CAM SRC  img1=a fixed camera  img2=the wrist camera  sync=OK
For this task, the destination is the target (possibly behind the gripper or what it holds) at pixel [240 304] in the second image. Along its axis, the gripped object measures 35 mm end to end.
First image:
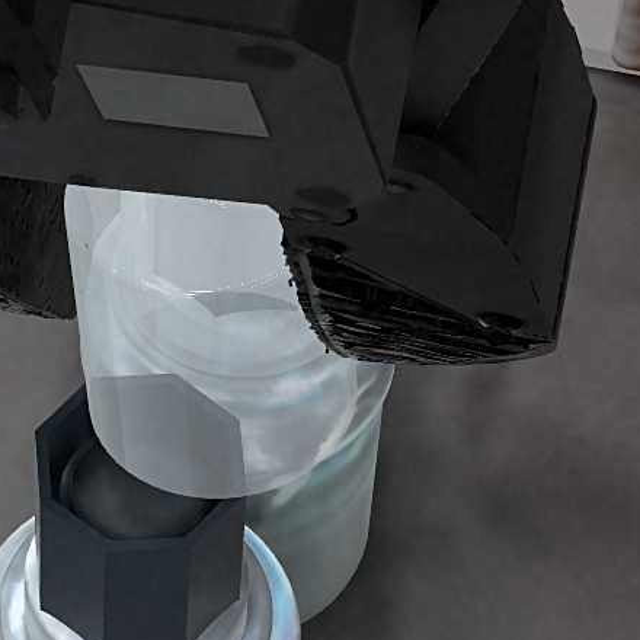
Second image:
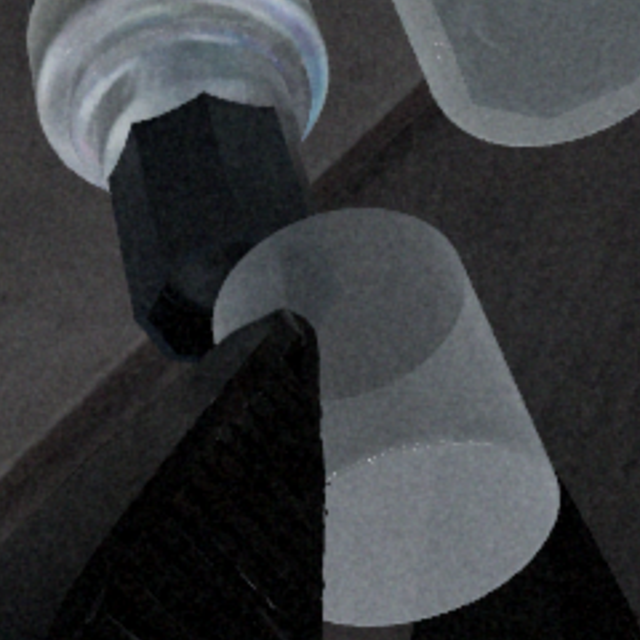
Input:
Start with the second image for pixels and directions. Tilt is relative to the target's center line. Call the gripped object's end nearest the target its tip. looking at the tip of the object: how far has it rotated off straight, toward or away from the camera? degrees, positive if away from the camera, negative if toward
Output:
+8°
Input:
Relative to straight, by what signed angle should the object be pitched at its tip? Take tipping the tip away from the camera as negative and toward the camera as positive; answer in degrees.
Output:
+8°
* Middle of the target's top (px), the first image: (140, 461)
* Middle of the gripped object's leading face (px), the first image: (222, 393)
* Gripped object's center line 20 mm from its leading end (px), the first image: (212, 280)
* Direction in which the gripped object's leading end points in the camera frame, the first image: [0.08, 0.62, 0.78]
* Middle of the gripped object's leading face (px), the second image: (340, 311)
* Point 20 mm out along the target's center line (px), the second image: (274, 437)
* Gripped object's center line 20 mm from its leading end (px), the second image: (380, 432)
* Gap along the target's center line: 4.6 mm
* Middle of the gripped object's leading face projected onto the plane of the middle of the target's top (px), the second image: (331, 282)
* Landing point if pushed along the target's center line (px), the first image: (221, 414)
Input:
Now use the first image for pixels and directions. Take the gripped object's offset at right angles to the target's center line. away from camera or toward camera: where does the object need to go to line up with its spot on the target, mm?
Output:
toward camera, 7.0 mm
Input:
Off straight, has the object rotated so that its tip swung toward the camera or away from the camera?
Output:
Toward the camera
